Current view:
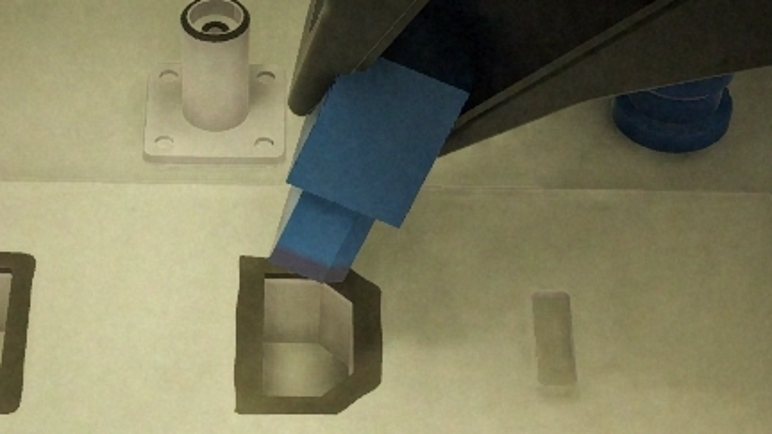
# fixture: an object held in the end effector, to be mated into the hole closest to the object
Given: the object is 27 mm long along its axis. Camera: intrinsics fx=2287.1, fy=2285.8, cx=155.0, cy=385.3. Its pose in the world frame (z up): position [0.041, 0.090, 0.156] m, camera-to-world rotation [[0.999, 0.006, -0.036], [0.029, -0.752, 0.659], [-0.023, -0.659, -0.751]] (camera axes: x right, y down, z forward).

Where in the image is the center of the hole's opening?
[308, 333]
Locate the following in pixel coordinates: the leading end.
[314, 239]
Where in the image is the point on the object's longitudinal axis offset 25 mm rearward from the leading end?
[410, 40]
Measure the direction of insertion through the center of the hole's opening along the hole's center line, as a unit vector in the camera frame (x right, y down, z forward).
[0.02, 0.66, 0.75]
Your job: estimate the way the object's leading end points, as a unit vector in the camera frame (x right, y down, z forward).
[-0.35, 0.76, 0.55]
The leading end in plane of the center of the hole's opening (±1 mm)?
No
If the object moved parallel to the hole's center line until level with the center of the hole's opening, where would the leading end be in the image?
[310, 334]
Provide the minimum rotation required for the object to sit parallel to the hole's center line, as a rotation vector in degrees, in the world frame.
[13, -21, 0]
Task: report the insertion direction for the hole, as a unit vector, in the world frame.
[0.00, 0.00, -1.00]
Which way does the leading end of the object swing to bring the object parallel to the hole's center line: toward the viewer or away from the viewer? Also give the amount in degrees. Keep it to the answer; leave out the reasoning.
Away, 14 degrees
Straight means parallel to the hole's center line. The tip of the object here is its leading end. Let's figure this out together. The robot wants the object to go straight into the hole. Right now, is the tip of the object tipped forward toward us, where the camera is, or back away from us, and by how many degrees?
Forward toward us, 14 degrees.
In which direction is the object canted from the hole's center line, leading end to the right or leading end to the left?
Left
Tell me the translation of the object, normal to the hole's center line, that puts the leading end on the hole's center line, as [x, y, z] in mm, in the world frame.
[-0.2, 0.2, 0.0]
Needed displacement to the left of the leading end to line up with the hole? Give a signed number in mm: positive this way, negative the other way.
0.2
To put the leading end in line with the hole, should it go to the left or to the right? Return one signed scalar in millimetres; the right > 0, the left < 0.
-0.2
